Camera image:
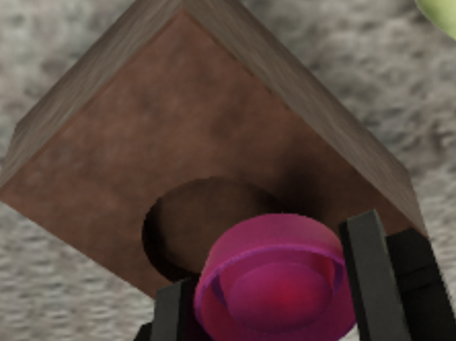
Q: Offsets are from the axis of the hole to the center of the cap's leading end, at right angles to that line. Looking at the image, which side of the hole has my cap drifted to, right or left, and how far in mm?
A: Right, 11.1 mm
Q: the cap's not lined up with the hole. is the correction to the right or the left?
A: to the left
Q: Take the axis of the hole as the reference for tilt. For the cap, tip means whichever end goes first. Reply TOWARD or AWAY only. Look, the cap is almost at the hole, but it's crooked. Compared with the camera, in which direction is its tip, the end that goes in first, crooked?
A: TOWARD
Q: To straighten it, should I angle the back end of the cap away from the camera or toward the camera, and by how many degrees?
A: Toward the camera, 3 degrees
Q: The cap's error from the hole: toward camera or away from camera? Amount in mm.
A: Toward camera, 13.9 mm.
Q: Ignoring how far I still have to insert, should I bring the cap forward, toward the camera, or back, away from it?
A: I should bring it back.
